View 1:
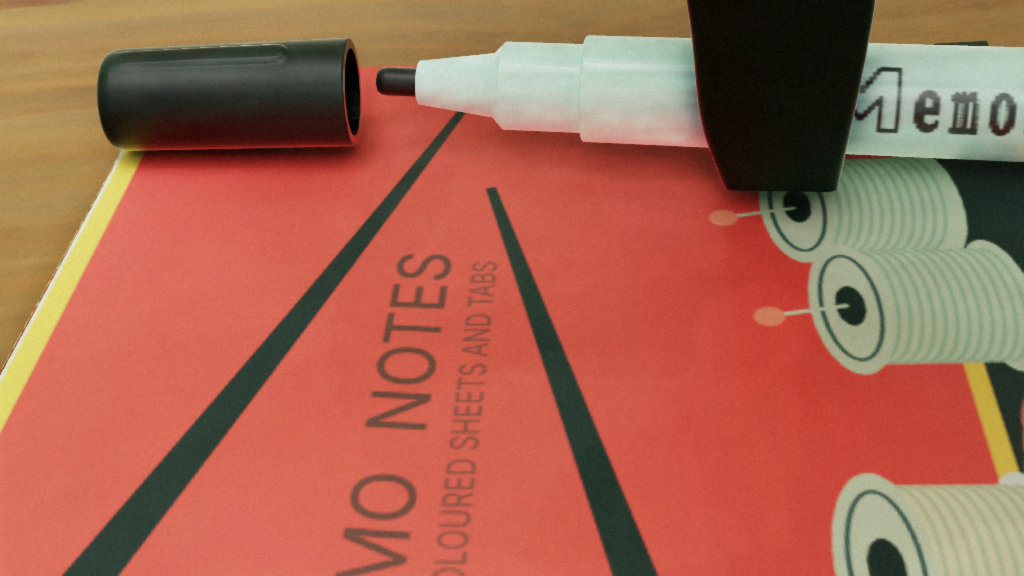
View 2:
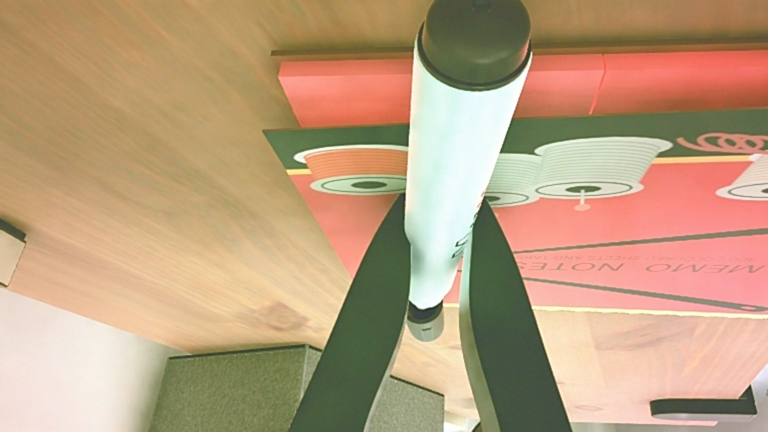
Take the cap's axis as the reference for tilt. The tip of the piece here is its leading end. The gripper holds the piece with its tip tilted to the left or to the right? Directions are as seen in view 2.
The tip is tilted to the left.

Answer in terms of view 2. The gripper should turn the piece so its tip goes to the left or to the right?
So the tip goes to the right.

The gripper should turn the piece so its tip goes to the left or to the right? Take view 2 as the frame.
So the tip goes to the right.

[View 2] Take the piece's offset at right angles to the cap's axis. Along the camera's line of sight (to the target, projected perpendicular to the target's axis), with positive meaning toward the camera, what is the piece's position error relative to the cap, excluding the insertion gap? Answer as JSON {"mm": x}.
{"mm": 1.9}

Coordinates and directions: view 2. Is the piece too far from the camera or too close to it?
Too close to the camera, by 1.9 mm.

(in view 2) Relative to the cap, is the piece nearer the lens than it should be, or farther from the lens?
Nearer
